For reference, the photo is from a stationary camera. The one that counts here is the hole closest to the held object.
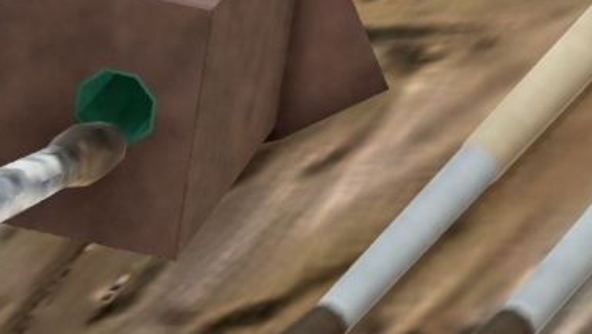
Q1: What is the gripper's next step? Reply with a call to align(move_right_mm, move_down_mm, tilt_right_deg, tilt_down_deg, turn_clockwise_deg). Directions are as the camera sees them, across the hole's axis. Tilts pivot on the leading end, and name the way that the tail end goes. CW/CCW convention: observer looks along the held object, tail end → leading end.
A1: align(-1.5, -0.5, 0, 9, 0)
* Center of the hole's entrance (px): (115, 108)
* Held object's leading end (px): (104, 143)
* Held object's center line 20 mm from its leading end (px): (46, 172)
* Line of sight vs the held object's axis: 16°
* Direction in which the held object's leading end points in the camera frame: [0.17, -0.06, 0.98]
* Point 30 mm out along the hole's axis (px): (29, 203)
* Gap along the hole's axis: 9.9 mm
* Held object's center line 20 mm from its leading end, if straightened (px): (46, 209)
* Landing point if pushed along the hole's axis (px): (130, 114)
